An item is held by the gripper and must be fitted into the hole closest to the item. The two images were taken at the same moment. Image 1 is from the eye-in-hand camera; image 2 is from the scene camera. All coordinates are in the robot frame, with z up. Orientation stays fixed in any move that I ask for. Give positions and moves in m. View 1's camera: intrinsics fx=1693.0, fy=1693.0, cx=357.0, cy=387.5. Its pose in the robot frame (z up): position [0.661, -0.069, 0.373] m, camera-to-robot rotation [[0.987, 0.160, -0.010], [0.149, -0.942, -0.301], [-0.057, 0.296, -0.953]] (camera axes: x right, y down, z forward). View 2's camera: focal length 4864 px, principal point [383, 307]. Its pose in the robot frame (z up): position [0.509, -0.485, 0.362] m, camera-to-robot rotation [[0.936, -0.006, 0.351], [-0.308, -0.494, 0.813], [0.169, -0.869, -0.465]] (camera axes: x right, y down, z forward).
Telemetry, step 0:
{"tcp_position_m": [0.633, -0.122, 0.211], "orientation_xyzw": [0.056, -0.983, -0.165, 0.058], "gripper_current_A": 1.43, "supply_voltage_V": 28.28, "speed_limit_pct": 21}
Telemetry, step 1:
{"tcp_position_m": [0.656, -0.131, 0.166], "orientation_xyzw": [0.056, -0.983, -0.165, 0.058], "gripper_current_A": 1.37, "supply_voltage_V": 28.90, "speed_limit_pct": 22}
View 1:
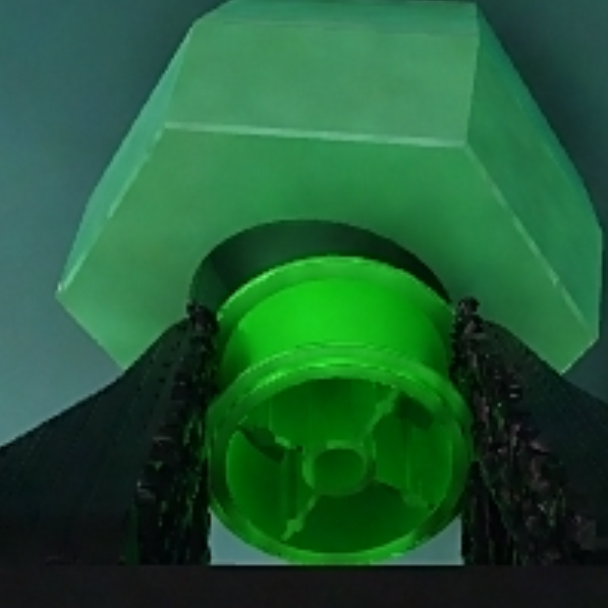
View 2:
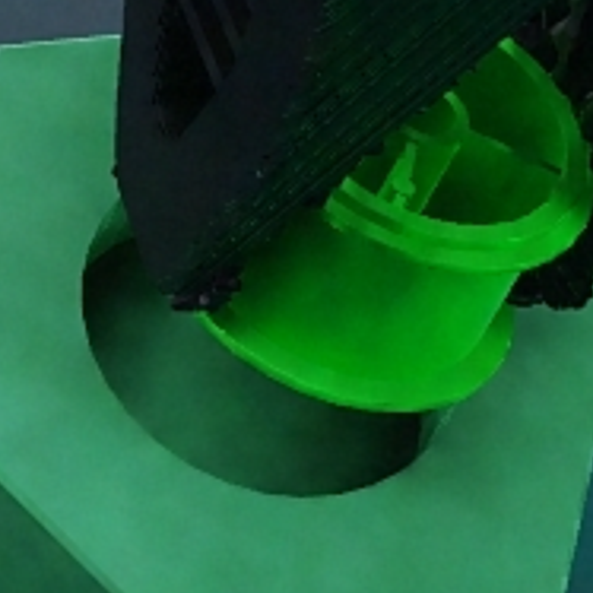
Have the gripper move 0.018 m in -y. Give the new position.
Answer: [0.656, -0.149, 0.166]
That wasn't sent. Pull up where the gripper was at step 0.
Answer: [0.633, -0.122, 0.211]
